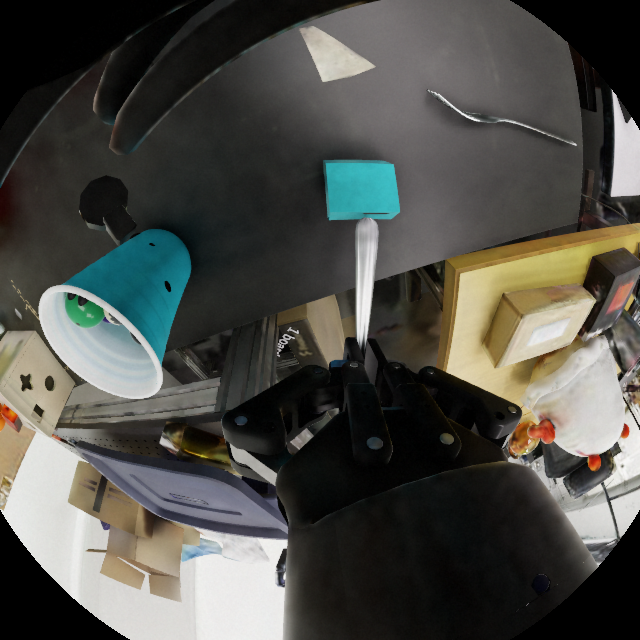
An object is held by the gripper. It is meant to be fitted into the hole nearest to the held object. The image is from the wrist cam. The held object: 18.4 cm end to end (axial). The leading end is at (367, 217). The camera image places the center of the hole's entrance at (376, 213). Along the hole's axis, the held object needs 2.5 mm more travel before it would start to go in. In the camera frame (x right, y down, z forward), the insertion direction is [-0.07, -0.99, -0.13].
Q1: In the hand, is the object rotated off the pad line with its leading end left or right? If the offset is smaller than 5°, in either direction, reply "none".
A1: none

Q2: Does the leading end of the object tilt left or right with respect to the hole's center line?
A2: Right

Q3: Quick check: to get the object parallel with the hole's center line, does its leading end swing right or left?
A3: Left

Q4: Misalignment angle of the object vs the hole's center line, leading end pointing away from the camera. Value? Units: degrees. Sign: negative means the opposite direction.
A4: -1
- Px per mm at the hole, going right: 1.5
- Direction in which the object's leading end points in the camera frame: [0.03, -0.99, -0.17]
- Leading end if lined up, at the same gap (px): (376, 217)
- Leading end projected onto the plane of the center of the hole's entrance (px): (367, 214)
